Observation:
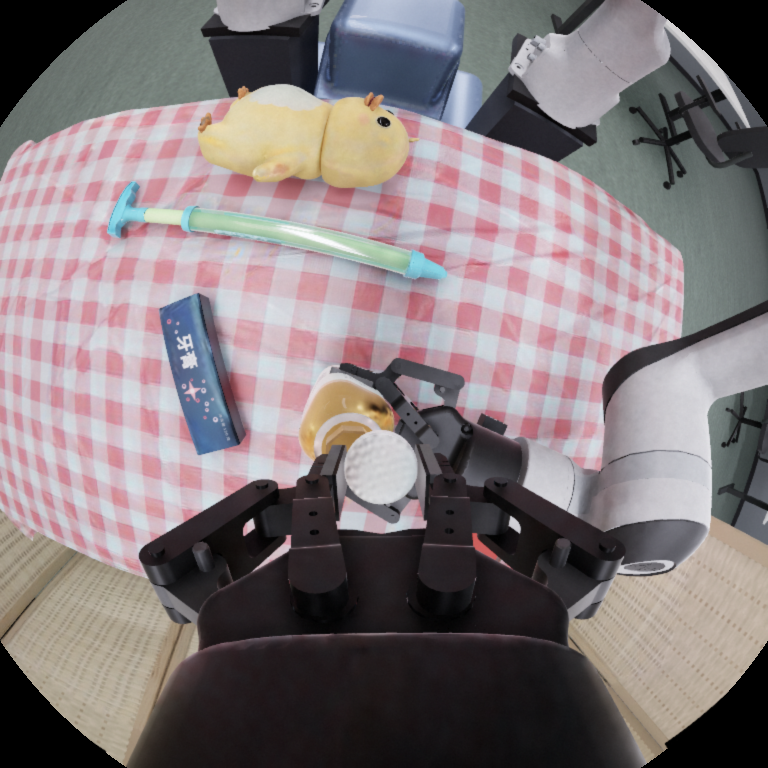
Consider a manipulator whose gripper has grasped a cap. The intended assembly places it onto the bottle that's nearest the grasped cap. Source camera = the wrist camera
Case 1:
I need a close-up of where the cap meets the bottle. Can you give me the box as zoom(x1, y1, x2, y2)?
zoom(310, 360, 490, 540)
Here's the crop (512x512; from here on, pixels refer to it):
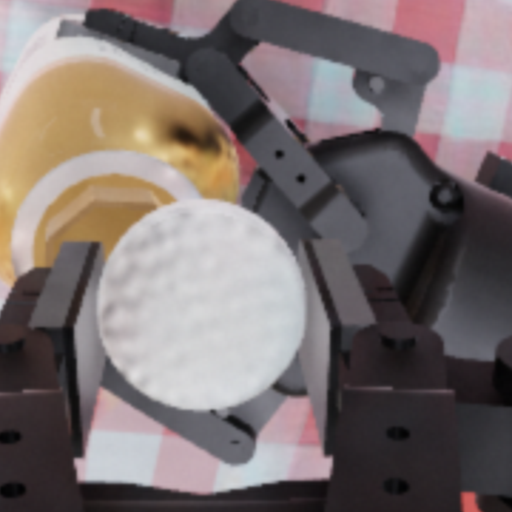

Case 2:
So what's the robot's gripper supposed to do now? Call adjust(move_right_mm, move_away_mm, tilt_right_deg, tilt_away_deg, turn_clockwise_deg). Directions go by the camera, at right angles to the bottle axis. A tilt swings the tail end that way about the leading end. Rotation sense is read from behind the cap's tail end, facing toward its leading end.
adjust(-13.4, -3.7, 5, 15, 0)

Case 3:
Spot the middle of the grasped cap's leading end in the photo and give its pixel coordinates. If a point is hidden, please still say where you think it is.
(201, 297)

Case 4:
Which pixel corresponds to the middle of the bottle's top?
(118, 271)

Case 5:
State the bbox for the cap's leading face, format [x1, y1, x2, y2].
[102, 199, 300, 392]

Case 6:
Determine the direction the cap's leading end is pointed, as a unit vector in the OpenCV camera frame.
[-0.01, 0.07, 1.00]

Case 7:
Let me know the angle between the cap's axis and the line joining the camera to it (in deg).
10.2

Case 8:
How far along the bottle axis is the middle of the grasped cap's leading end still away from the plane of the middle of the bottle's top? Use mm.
14.4 mm

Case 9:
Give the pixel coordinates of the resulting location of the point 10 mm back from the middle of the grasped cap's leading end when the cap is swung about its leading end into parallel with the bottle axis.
(211, 320)
